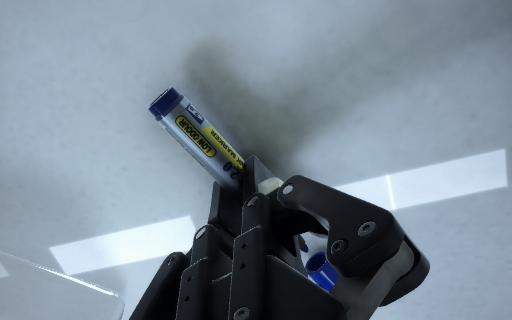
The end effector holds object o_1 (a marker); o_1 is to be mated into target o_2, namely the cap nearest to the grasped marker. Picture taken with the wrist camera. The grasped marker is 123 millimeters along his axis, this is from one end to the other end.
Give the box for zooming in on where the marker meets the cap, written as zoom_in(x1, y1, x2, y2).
zoom_in(280, 190, 380, 290)
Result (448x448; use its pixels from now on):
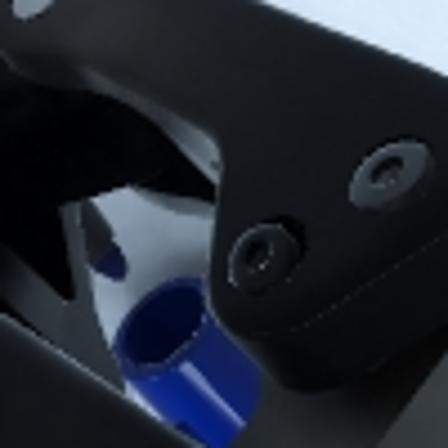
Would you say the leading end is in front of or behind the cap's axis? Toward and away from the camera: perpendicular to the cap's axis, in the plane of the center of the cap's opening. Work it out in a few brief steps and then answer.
Leading end at [124, 277], cap at [163, 325]
Gap along the axis ≈ 11.0 mm
Pushed straight in, it lands at [172, 330]
Its miss has a component of 10.1 px toward the viewer
Scale that way ≈ 4.27 px/mm
Offset = 10.1 / 4.27 = 2.4 mm
Answer: In front
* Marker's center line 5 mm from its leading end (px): [102, 254]
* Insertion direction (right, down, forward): [0.63, 0.72, 0.28]
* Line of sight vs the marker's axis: 54°
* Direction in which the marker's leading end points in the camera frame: [0.63, 0.69, 0.36]
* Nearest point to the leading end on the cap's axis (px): [115, 272]
